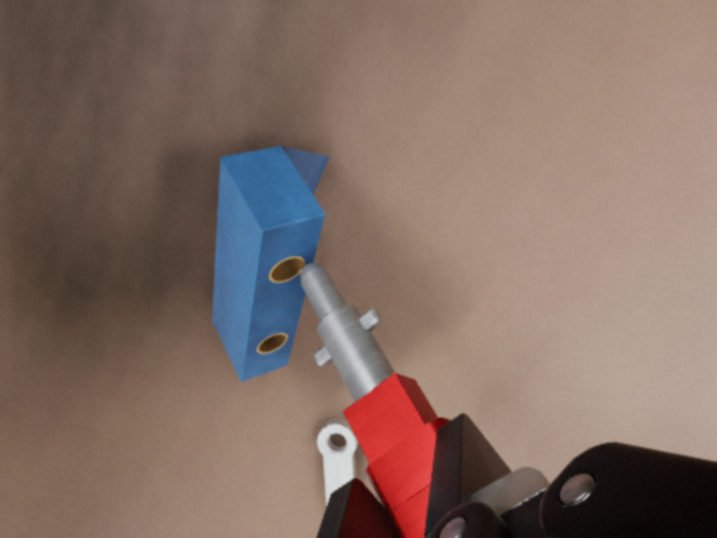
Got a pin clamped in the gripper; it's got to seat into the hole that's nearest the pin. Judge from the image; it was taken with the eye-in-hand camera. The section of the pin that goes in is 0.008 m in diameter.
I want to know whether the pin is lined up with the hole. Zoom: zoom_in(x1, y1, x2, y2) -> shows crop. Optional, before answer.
zoom_in(250, 240, 420, 410)
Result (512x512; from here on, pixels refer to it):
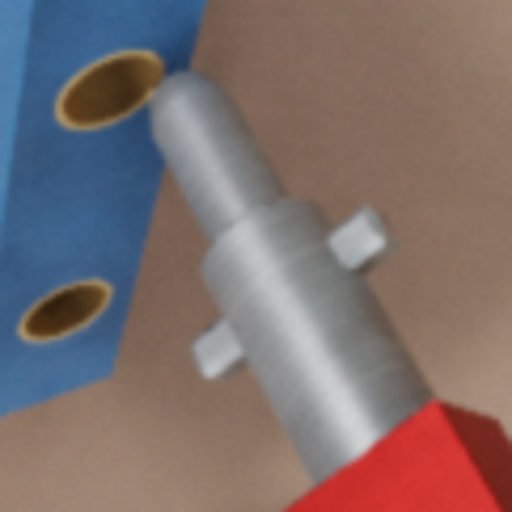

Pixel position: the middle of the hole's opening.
(110, 90)

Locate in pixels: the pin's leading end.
(176, 88)

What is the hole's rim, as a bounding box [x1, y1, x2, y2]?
[62, 55, 157, 124]

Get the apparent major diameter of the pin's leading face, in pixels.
72 px

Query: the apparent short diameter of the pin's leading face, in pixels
38 px

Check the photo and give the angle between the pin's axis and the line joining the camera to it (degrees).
57 deg

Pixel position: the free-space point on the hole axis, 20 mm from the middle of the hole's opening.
(209, 261)

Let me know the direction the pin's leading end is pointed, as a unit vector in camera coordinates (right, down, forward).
[-0.45, -0.73, 0.51]

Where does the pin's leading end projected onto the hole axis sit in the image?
(124, 115)

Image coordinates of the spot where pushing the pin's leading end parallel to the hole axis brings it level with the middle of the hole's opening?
(161, 63)

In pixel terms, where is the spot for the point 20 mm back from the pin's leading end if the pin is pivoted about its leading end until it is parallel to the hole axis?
(279, 260)
